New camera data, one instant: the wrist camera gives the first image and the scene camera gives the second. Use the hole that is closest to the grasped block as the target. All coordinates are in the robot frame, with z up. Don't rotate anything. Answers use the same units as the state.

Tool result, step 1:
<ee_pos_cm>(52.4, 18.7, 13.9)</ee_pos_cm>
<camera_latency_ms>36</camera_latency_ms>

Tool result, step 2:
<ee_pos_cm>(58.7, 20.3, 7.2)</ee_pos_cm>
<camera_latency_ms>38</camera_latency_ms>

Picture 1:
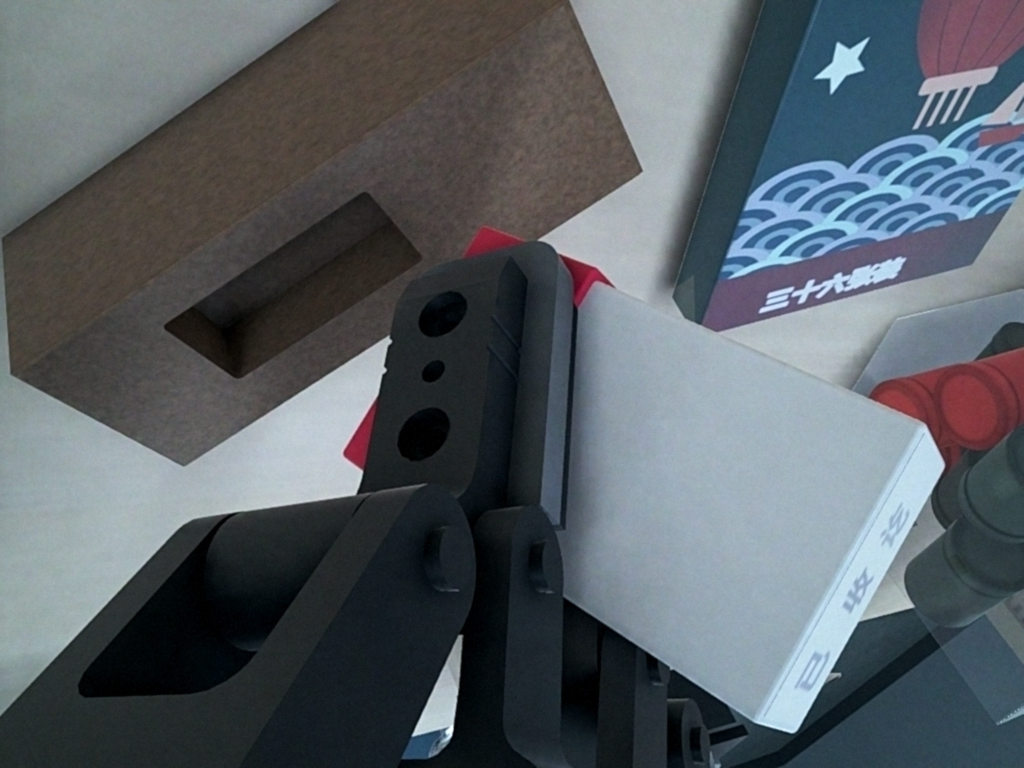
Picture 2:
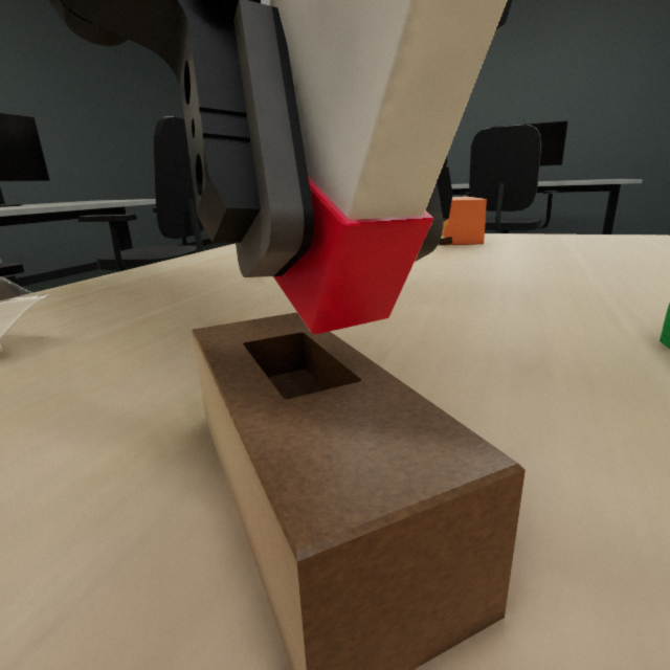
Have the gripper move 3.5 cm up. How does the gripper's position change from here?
(0.0, 0.0, 3.5)
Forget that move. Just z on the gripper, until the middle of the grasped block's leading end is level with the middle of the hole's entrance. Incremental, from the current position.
(0.0, 0.0, -2.8)
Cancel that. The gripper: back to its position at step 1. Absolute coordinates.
(52.4, 18.7, 13.9)
